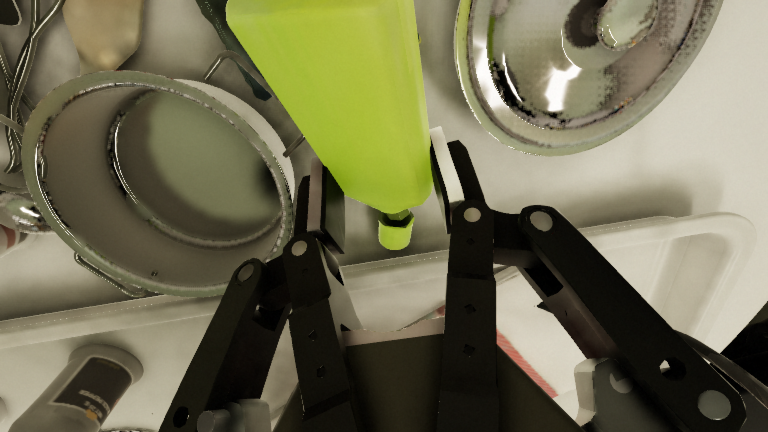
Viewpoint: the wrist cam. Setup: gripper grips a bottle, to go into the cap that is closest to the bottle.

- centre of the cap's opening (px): (396, 217)
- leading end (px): (397, 208)
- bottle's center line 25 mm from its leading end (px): (388, 184)
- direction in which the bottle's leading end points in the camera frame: [0.21, 0.41, 0.89]
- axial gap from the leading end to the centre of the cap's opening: 6 mm
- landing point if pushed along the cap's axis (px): (396, 216)
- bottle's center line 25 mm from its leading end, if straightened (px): (401, 167)
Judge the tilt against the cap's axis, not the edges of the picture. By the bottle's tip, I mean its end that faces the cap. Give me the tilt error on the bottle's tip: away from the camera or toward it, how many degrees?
Away from the camera, 26.3°
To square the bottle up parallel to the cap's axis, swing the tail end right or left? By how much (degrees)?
right, 12.2 deg
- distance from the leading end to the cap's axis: 0 mm
